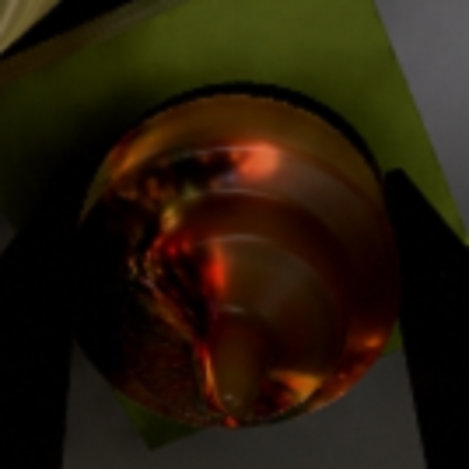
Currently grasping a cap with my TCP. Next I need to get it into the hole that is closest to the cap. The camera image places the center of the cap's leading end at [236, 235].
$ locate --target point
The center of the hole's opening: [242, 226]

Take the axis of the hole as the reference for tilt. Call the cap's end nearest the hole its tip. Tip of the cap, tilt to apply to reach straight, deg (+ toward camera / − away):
-3°
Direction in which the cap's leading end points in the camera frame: [-0.05, -0.38, 0.92]
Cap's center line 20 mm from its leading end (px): [235, 294]
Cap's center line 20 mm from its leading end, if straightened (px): [236, 288]
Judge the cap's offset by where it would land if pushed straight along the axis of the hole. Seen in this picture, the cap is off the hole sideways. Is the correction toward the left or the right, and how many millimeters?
Toward the right, 1.2 mm
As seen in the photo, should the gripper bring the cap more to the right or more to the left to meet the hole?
It should bring it more to the right.
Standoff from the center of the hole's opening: 4.5 mm
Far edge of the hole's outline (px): [244, 354]
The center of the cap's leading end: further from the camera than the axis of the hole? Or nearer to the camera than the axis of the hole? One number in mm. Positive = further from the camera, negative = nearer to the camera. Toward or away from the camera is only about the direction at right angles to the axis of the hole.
-0.3
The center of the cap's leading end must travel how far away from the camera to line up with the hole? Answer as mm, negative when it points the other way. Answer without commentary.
0.3
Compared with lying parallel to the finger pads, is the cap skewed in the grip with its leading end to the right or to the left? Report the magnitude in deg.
1° right
